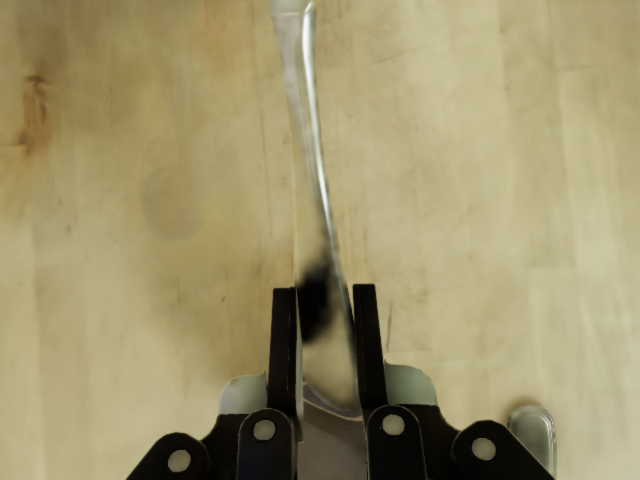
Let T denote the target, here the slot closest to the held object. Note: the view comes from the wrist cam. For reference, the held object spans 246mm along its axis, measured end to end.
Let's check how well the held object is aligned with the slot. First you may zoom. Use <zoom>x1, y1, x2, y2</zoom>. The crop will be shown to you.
<zoom>180, 160, 500, 480</zoom>
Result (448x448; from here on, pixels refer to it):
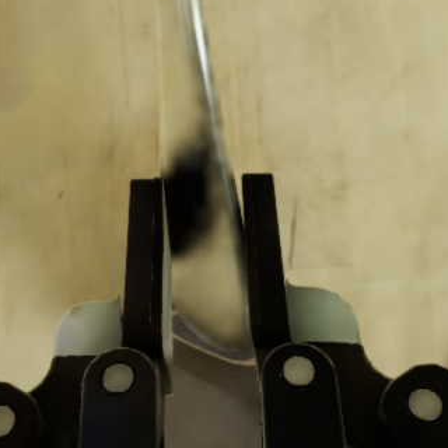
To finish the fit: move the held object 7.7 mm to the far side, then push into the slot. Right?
Not yet. Swing the held object's tail end 14.0 deg to the far side, pivoting on its leading end. Then make that move, and slide it straight in.
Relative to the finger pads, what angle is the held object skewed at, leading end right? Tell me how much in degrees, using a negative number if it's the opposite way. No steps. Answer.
2.1
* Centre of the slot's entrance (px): (210, 335)
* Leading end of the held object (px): (213, 338)
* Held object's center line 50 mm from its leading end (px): (193, 159)
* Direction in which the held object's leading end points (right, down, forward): [0.09, 0.85, 0.52]
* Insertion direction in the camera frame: [0.10, 0.95, 0.30]
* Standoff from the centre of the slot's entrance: 4.3 mm
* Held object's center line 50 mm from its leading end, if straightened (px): (192, 131)
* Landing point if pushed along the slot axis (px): (215, 354)
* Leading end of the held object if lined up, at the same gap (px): (209, 320)
